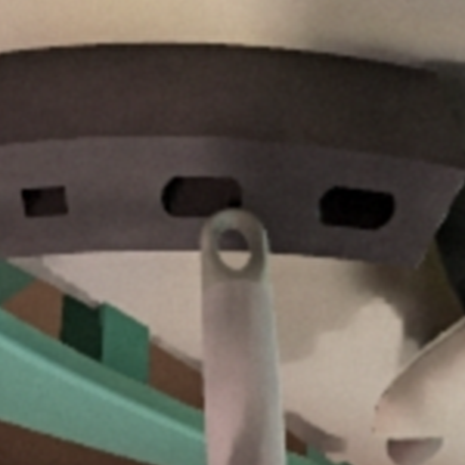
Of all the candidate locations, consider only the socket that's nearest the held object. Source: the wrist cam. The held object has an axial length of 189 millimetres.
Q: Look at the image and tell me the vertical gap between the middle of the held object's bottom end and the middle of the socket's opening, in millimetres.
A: 2 mm
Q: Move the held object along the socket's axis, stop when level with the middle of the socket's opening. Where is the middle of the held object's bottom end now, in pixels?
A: [231, 207]
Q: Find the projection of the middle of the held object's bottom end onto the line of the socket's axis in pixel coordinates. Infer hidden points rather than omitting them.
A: [202, 203]
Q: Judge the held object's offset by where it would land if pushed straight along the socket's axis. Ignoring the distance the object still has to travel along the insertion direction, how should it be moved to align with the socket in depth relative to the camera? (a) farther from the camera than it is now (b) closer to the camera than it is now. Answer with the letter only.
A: b
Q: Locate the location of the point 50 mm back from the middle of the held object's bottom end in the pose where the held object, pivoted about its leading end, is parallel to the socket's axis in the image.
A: [239, 408]
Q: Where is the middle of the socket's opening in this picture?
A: [202, 197]
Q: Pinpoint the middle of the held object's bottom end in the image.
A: [231, 213]
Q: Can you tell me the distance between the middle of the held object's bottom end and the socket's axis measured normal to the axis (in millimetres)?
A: 7 mm
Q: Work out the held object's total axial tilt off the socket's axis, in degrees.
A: 1 deg
